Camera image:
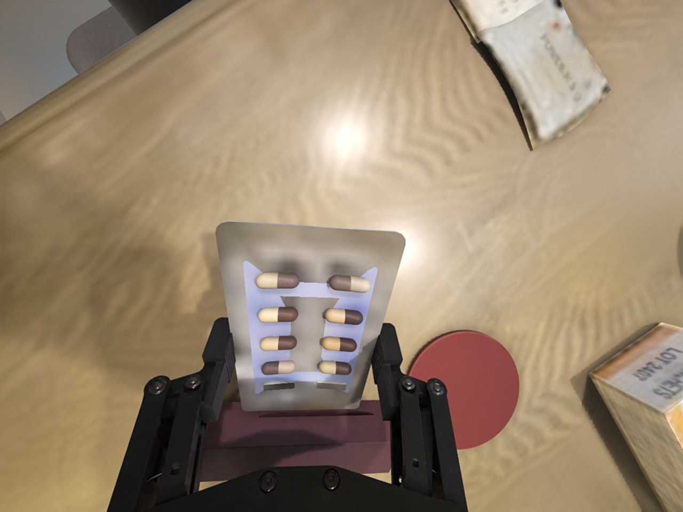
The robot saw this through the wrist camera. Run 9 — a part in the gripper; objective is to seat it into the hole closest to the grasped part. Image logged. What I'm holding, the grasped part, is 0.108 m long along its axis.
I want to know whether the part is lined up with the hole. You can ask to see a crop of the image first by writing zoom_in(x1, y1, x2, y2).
zoom_in(110, 150, 470, 510)
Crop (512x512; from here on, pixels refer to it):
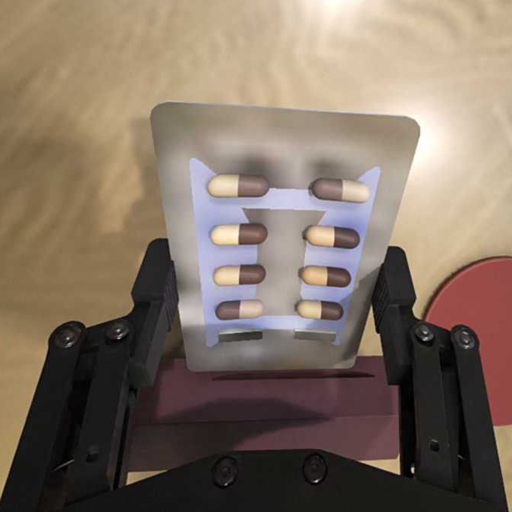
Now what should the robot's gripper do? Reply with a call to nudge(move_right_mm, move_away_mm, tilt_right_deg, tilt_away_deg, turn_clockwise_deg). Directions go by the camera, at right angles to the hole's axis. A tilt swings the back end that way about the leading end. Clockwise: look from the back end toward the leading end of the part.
nudge(8.6, 0.4, 0, 3, 0)
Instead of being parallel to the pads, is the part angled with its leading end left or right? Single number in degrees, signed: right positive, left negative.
0
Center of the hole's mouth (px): (295, 375)
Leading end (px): (272, 369)
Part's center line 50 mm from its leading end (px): (279, 282)
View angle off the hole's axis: 30°
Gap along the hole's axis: 3.1 mm
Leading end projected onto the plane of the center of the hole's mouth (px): (272, 374)
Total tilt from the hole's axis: 3°
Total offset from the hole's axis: 8.6 mm
